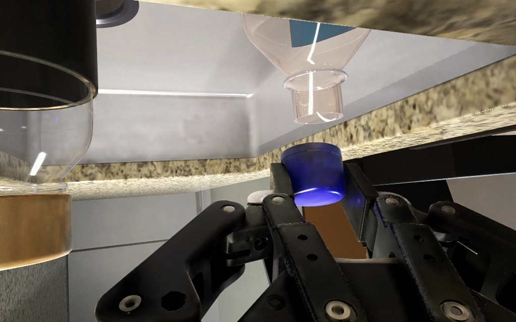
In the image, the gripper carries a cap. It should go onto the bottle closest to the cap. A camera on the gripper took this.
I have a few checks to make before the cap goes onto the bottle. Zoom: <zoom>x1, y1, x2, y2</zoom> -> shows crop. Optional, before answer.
<zoom>250, 80, 410, 240</zoom>
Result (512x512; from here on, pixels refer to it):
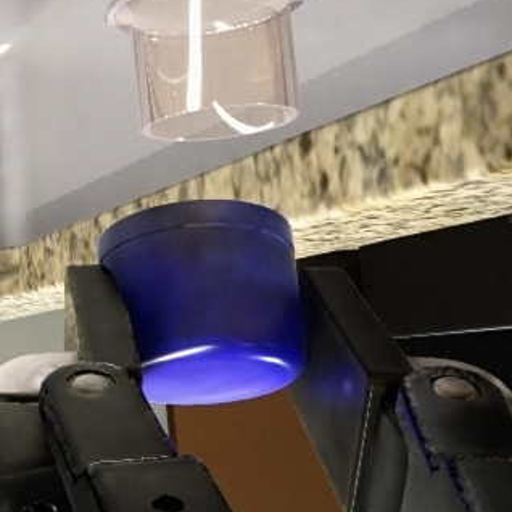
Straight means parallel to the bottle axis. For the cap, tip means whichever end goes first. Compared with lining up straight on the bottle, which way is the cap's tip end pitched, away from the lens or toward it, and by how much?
Away from the lens, 17°
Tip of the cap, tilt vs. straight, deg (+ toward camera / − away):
-17°
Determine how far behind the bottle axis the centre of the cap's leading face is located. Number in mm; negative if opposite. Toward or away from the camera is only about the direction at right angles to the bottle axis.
0.7
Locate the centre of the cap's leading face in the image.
(193,240)
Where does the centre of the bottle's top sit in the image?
(219,123)
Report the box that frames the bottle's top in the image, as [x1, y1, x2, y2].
[140, 102, 299, 141]
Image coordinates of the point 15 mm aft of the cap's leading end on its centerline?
(201,330)
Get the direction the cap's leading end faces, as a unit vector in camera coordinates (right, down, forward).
[-0.02, -0.92, 0.39]
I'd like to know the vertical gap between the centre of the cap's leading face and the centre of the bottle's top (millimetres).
18.1
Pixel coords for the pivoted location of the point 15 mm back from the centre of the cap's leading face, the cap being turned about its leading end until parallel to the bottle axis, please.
(202,335)
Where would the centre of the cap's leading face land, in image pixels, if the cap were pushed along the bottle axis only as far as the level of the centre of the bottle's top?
(182,128)
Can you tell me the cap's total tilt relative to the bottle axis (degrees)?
17
